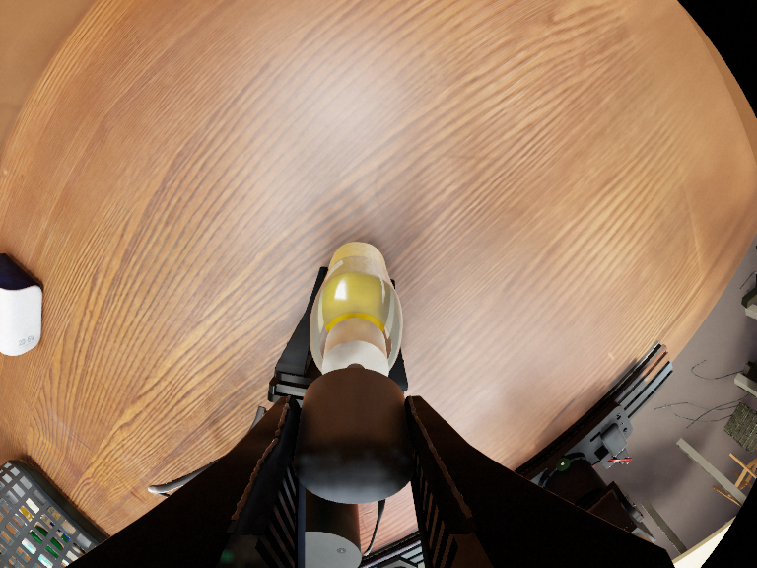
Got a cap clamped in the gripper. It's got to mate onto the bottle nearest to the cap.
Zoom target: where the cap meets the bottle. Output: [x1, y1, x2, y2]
[270, 290, 490, 510]
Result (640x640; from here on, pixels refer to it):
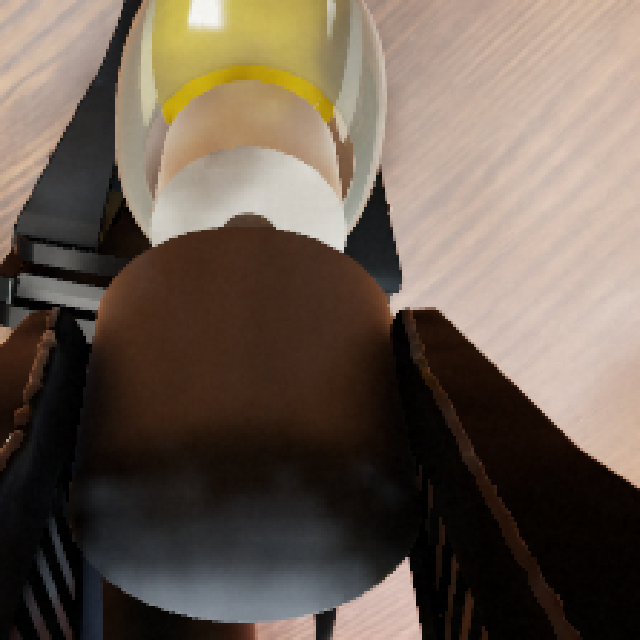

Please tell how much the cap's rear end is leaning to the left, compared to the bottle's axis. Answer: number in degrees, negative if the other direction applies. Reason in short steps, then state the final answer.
Leading end at (245, 344)
20 mm back along its center line: (244, 488)
If it were straight, that would be at (244, 466)
The difference has a component of 0.6 px to the right
At about 11.05 px/mm, that's 0.6 / 11.05 = 0.1 mm
Its rear end leans asin(0.1 / 20) = 0° that way
Answer: 0

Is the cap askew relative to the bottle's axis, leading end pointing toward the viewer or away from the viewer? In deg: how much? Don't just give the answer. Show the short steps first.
Leading end at (245, 344)
20 mm back along its center line: (244, 488)
If it were straight, that would be at (244, 466)
The difference has a component of 23.3 px away from the viewer
At about 7.87 px/mm, that's 23.3 / 7.87 = 3.0 mm
Its rear end leans asin(3.0 / 20) = 9° that way, so its leading end points toward the viewer
Answer: 9° toward

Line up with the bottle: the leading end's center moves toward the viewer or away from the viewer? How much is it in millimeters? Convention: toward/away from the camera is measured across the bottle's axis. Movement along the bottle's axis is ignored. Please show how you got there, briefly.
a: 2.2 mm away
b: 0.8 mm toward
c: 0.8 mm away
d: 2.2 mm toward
Leading end at (245, 344), bottle at (248, 239)
Gap along the axis ≈ 28.0 mm
Pushed straight on, it lands at (246, 225)
Its miss has a component of 14.3 px toward the viewer
Scale that way ≈ 6.61 px/mm
Offset = 14.3 / 6.61 = 2.2 mm
Answer: a
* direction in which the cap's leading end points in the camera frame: [-0.05, -0.38, 0.92]
